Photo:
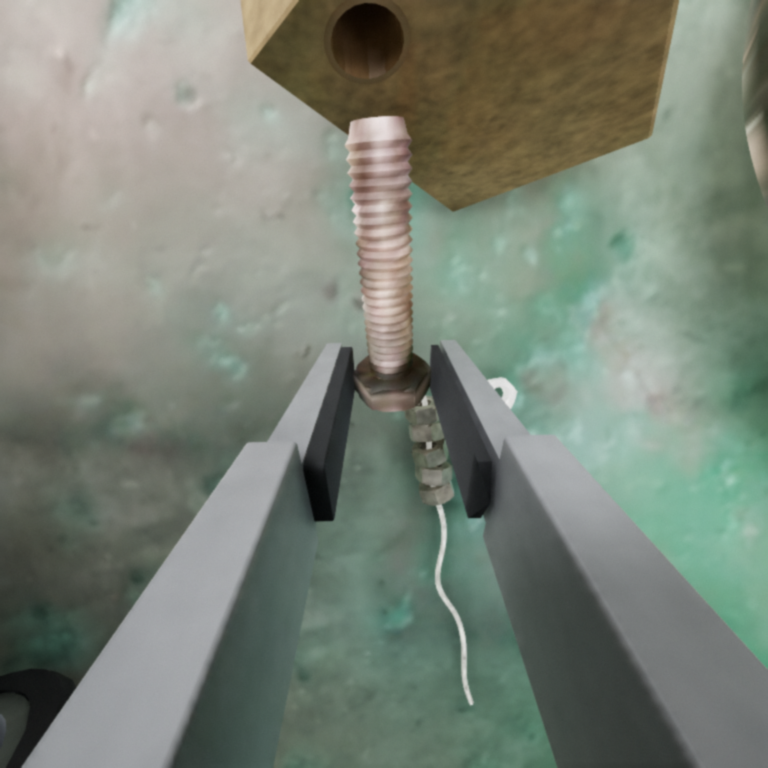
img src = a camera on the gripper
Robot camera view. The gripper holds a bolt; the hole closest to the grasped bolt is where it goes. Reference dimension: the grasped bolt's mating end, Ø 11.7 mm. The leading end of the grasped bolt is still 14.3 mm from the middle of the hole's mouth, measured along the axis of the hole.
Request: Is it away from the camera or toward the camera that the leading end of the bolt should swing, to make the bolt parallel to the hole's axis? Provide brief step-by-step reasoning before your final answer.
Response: If it were straight, the bolt would be seen about 55° from end-on
It's seen about 85° from end-on
Its tail end leans 85 - 55 = 30° away from the camera, so its leading end points toward the camera
Answer: Away
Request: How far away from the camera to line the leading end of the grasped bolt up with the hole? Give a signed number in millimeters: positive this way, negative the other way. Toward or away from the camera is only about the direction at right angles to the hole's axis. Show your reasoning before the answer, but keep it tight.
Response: Leading end at (376,120), hole at (367,45)
Gap along the axis ≈ 14.3 mm
Pushed straight in, it lands at (369,22)
Its miss has a component of 22.1 px toward the camera
Scale that way ≈ 6.36 px/mm
Offset = 22.1 / 6.36 = 3.5 mm
Answer: 3.5
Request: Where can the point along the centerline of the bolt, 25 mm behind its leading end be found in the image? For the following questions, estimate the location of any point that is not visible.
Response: (385,273)
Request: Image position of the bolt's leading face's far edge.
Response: (377,123)
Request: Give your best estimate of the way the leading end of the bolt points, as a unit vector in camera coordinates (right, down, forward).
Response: [-0.06, -0.80, -0.60]
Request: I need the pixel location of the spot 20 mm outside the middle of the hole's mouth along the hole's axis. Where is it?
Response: (377,170)
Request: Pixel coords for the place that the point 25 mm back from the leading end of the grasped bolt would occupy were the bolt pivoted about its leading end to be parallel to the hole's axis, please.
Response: (388,275)
